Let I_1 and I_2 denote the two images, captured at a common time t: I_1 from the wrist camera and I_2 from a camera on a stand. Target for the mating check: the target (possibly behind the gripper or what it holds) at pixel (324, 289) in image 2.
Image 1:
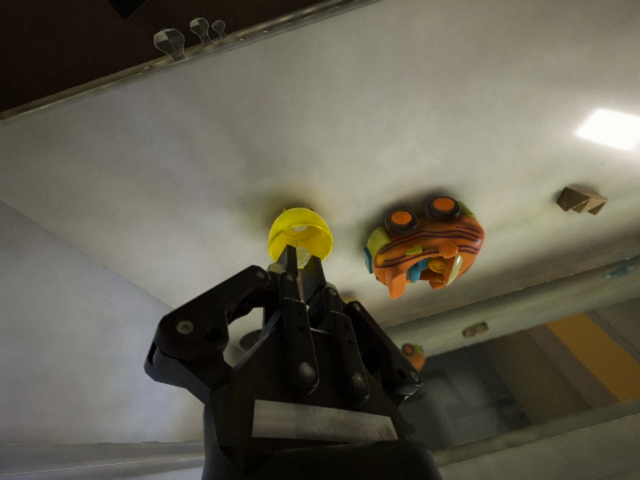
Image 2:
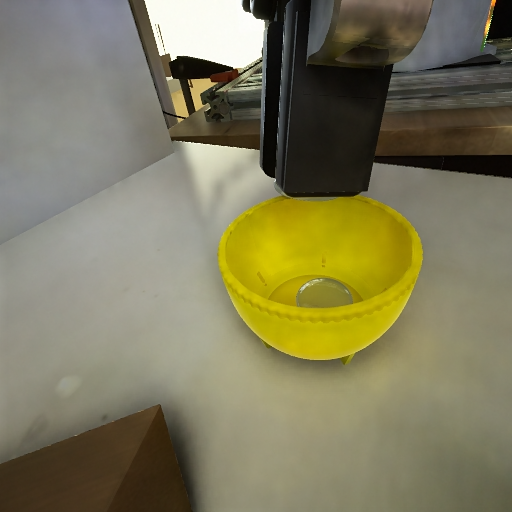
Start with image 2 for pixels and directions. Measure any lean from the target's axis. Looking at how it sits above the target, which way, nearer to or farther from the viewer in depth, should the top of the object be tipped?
Toward the viewer
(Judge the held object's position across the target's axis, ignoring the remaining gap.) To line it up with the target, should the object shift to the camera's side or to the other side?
the camera's side
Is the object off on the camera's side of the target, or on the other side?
the other side
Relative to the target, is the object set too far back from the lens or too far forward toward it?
Too far back from the lens, 3.6 mm.
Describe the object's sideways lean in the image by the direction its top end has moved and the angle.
Right, 8°
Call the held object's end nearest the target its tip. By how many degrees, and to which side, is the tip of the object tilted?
8° to the left
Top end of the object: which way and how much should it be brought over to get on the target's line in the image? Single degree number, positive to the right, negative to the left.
-8°
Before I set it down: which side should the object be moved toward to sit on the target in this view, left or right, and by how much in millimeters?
Right, 5.0 millimeters
